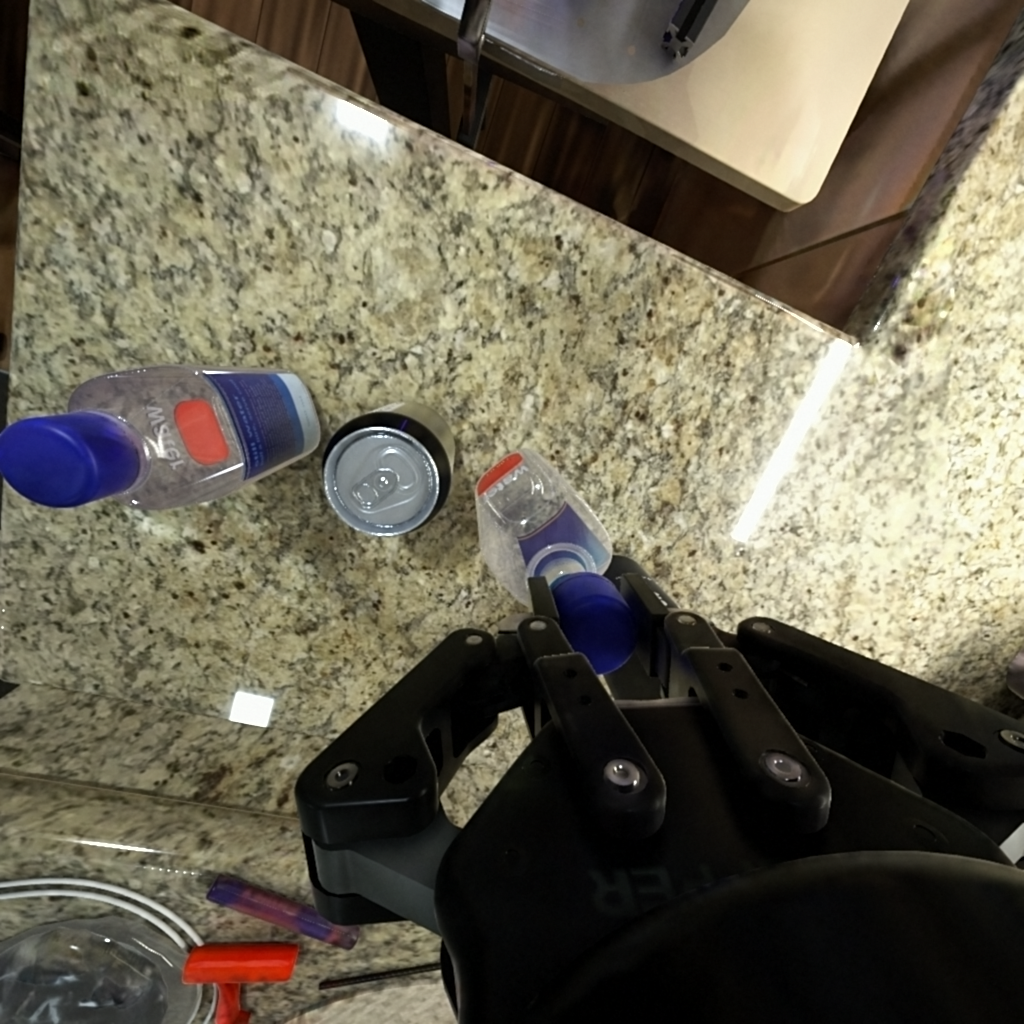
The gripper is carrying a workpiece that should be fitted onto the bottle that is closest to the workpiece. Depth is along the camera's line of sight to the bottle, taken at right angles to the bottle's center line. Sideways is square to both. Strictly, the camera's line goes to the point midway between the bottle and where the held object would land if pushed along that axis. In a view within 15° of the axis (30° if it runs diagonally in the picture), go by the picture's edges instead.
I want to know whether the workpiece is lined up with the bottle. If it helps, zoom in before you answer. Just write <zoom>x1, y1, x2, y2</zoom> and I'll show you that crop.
<zoom>480, 550, 640, 710</zoom>
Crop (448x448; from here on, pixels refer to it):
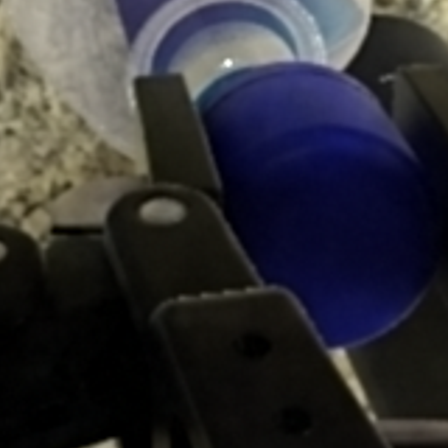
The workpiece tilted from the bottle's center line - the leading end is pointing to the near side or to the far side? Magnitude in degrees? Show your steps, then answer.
If it were straight, the workpiece would be seen about 34° from end-on
It's seen about 28° from end-on
Its rear end leans 34 - 28 = 6° to the near side, so its leading end points to the far side
So: 6° to the far side
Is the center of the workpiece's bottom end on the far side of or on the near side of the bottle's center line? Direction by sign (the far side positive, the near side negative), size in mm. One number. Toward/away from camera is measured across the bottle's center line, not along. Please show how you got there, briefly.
Leading end at (286, 164), bottle at (254, 132)
Gap along the axis ≈ 11.8 mm
Pushed straight on, it lands at (265, 123)
Its miss has a component of 3.2 px to the near side
Scale that way ≈ 5.91 px/mm
Offset = 3.2 / 5.91 = 0.5 mm
So: -0.5
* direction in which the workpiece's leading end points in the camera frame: [-0.05, -0.22, 0.97]
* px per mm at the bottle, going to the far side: 5.9
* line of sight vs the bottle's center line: 32°
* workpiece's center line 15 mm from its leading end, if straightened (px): (317, 225)
